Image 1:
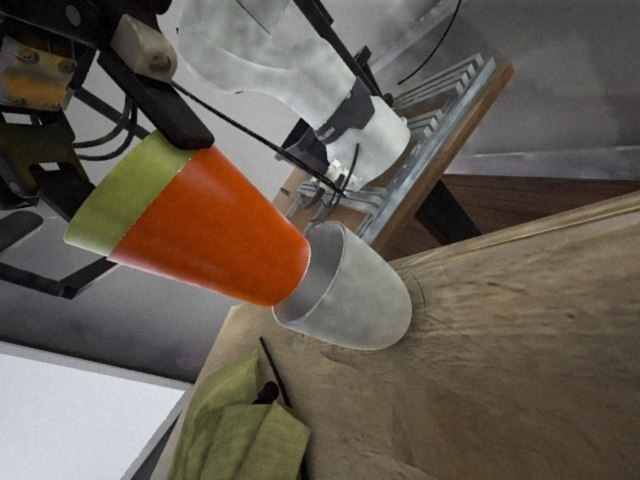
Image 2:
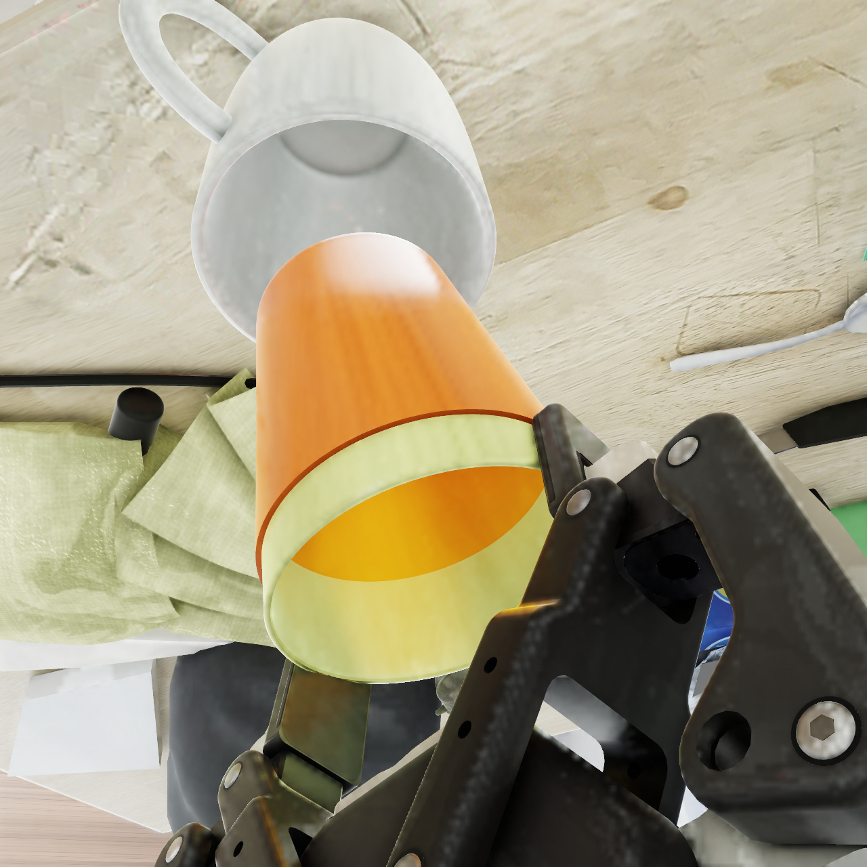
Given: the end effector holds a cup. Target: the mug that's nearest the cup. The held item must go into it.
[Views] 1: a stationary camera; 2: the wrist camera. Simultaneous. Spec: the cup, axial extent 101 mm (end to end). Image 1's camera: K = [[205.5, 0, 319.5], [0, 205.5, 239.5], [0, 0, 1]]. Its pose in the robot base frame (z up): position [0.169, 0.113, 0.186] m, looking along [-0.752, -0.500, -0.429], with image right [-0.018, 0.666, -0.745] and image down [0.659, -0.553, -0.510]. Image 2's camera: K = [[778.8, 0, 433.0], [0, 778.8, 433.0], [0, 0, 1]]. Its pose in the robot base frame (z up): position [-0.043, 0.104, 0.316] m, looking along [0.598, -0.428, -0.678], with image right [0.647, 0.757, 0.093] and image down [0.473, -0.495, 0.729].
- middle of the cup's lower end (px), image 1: [282, 269]
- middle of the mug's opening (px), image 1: [304, 267]
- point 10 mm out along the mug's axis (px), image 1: [295, 262]
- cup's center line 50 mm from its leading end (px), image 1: [224, 233]
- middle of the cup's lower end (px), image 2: [355, 317]
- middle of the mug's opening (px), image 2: [347, 257]
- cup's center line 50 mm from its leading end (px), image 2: [392, 427]
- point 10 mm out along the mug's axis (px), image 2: [347, 277]
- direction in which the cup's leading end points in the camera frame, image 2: [-0.26, -0.68, 0.69]
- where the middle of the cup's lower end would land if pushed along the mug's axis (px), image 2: [354, 284]
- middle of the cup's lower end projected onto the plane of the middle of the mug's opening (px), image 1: [299, 279]
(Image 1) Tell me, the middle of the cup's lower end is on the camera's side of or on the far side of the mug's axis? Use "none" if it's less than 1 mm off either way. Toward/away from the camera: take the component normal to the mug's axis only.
camera's side
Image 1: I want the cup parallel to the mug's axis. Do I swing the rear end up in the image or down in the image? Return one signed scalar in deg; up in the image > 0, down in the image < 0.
-3
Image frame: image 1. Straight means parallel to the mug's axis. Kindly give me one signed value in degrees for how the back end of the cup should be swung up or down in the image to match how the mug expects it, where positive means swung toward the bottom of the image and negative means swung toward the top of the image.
+3°
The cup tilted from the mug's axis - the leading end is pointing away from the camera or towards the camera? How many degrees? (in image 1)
away, 10°
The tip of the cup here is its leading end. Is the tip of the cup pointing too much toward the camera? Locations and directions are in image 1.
No
